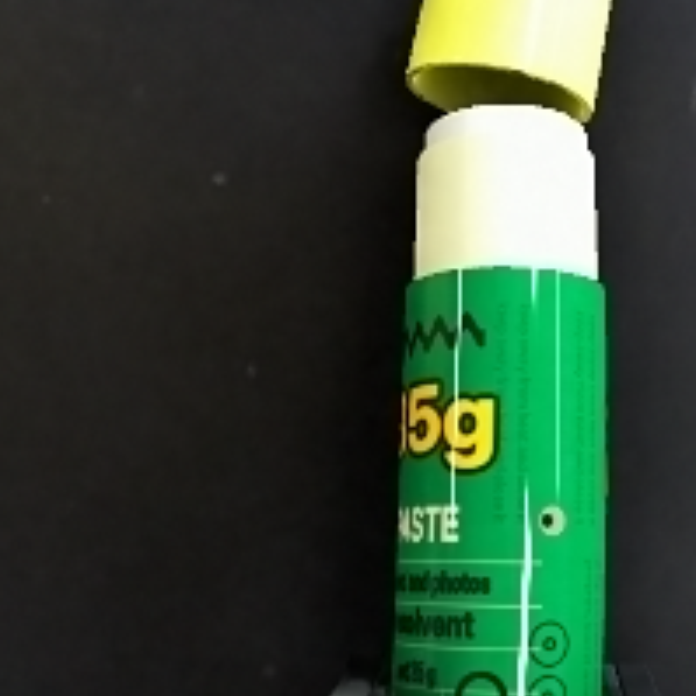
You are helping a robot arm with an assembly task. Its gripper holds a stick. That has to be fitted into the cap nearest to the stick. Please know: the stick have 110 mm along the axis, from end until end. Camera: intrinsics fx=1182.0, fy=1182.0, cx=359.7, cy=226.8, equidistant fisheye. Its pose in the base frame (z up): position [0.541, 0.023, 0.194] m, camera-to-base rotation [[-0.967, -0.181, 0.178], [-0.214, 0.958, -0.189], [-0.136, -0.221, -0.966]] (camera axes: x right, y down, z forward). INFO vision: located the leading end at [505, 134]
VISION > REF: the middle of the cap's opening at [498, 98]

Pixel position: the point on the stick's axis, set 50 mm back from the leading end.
[503, 459]
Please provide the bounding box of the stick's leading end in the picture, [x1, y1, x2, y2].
[425, 102, 585, 162]
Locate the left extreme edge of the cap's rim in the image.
[413, 81]
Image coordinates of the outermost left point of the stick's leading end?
[425, 132]
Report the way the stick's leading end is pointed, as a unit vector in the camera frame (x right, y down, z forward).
[0.04, -0.95, 0.30]
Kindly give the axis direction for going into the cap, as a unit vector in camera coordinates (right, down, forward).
[0.21, -0.96, 0.19]
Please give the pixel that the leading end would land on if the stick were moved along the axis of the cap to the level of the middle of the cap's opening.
[513, 94]
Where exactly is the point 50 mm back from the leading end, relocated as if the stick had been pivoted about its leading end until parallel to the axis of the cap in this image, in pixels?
[440, 454]
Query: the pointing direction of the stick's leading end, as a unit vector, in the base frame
[0.19, -0.98, -0.08]
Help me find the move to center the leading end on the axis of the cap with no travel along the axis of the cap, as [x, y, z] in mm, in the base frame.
[2.5, 0.0, -3.4]
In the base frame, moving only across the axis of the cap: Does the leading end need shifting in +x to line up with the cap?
Yes
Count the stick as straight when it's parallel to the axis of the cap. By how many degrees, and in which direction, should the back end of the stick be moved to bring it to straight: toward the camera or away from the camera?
6°, away from the camera
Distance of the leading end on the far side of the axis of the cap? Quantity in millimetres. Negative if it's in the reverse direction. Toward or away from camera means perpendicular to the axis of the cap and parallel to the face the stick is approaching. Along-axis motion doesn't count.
-4
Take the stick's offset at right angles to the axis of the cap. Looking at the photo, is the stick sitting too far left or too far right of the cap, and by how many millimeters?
Too far right, 2 mm
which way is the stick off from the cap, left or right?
right
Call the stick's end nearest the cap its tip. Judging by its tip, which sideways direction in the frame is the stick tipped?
Left
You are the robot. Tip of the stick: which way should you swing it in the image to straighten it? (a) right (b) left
a
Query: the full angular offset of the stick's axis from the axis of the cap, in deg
12°
